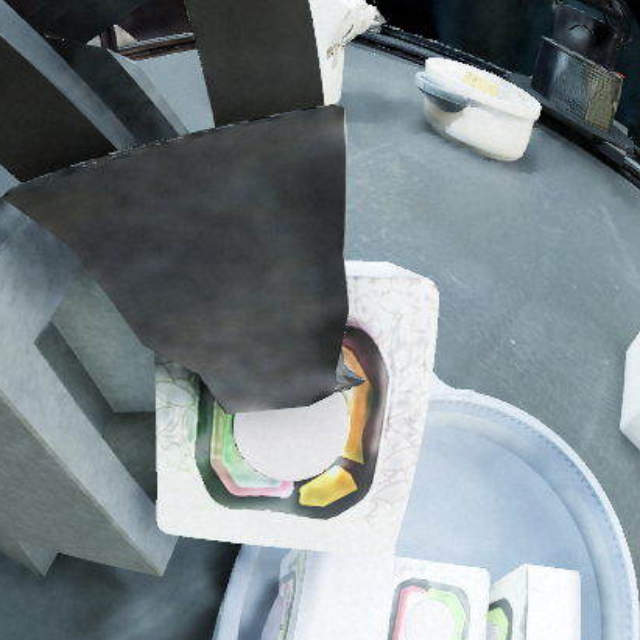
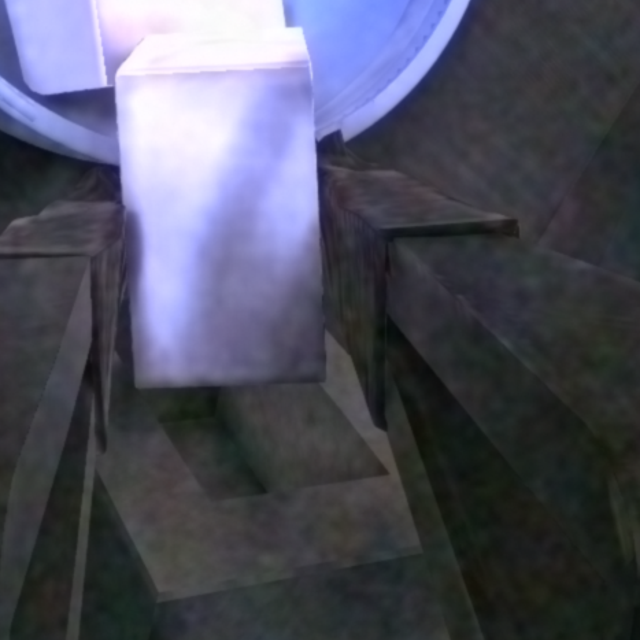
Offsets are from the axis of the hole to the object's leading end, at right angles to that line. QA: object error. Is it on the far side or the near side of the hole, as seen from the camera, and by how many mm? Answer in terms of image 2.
Far side, 1.6 mm
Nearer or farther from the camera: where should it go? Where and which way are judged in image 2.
nearer
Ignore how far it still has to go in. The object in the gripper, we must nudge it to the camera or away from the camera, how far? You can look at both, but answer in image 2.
To the camera, 1.6 mm.
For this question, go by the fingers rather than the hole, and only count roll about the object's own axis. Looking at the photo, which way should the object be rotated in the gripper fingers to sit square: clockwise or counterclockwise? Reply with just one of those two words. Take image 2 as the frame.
counterclockwise
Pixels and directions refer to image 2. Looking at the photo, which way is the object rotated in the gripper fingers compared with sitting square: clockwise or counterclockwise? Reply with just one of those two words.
clockwise
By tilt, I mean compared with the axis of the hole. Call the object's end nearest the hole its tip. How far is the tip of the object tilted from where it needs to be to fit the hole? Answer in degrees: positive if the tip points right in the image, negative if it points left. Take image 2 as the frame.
+15°
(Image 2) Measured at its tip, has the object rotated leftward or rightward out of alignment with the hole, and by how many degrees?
Rightward, 15°
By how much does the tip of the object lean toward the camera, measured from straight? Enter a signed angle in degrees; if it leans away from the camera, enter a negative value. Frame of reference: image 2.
10°
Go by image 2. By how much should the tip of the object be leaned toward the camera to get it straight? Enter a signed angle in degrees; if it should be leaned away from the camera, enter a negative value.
-10°
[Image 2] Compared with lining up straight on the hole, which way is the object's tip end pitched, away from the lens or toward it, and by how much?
Toward the lens, 10°
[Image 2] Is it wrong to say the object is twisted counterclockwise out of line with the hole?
Yes
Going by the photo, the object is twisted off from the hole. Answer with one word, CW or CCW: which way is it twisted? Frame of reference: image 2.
CW
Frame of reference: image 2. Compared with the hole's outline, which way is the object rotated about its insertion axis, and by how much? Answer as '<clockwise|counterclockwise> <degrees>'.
clockwise 28
